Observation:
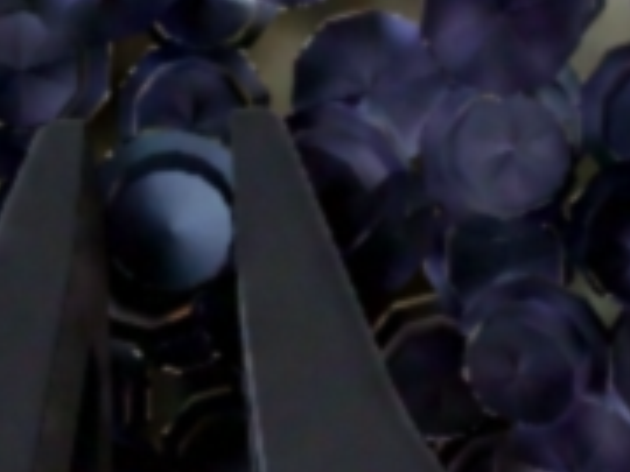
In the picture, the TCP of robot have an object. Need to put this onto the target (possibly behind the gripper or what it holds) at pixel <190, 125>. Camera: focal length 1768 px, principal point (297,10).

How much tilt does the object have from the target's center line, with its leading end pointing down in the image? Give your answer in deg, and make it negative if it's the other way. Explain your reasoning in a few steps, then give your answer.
Leading end at (172,207)
10 mm back along its center line: (169,253)
If it were straight, that would be at (160,245)
The difference has a component of 8.3 px down in the image
At about 13.57 px/mm, that's 8.3 / 13.57 = 0.6 mm
Its rear end leans asin(0.6 / 10) = 3° that way, so its leading end points up in the image
Final answer: -3

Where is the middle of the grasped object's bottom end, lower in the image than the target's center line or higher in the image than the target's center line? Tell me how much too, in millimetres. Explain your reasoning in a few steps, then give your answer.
Leading end at (172,207), target at (190,125)
Gap along the axis ≈ 7.8 mm
Pushed straight on, it lands at (180,182)
Its miss has a component of 56.6 px down in the image
Scale that way ≈ 12.05 px/mm
Offset = 56.6 / 12.05 = 4.7 mm
Final answer: lower, 4.7 mm

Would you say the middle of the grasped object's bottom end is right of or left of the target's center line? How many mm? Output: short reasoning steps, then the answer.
Leading end at (172,207), target at (190,125)
Gap along the axis ≈ 7.8 mm
Pushed straight on, it lands at (180,182)
Its miss has a component of 11.4 px left
Scale that way ≈ 12.36 px/mm
Offset = 11.4 / 12.36 = 0.9 mm
Final answer: left, 0.9 mm
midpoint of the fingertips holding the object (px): (165,159)
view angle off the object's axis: 19 deg
